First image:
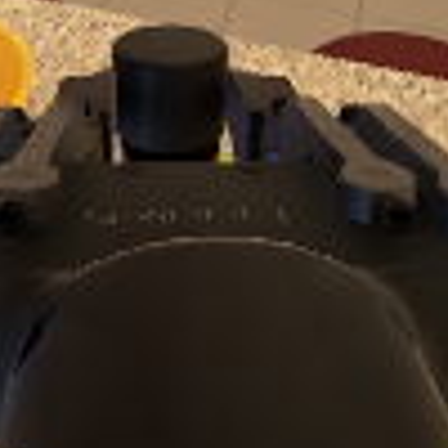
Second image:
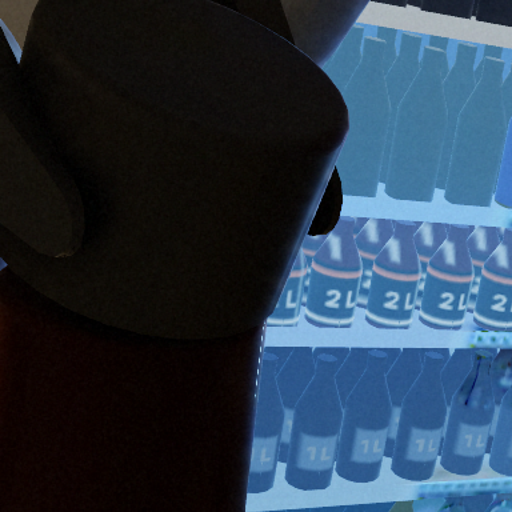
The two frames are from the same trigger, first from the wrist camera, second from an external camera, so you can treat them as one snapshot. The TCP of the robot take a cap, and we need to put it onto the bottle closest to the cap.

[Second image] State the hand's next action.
Swing the cap's top 10 degrees left and 15 degrees farther from the camera, pivoting on its bottom. Shift the cap 0.7 mm closer to the camera. Then push it straight on.
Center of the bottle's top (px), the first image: x=170, y=136
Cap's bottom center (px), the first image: x=169, y=125
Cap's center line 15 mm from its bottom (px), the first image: x=169, y=74
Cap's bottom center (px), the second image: x=141, y=247
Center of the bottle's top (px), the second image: x=137, y=290
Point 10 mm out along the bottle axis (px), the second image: x=145, y=204
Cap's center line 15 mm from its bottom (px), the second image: x=179, y=133
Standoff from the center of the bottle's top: 4.8 mm
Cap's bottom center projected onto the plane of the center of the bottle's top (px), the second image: x=137, y=287
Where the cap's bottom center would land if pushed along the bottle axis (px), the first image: x=168, y=137
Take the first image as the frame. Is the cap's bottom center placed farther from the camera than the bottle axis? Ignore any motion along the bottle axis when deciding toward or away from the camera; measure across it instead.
No
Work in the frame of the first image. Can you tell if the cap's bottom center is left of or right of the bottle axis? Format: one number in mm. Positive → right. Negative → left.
-0.4
